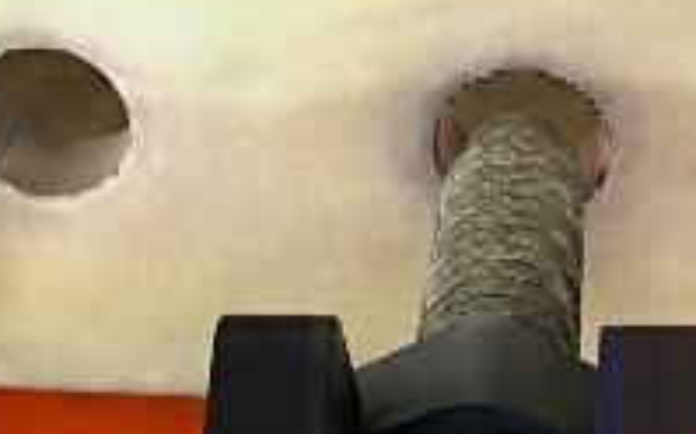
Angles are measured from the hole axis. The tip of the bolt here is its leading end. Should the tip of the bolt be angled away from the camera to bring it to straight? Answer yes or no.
no

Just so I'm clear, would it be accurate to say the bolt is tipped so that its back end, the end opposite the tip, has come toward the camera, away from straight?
Yes

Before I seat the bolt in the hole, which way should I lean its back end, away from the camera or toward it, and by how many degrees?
Away from the camera, by 2 degrees.
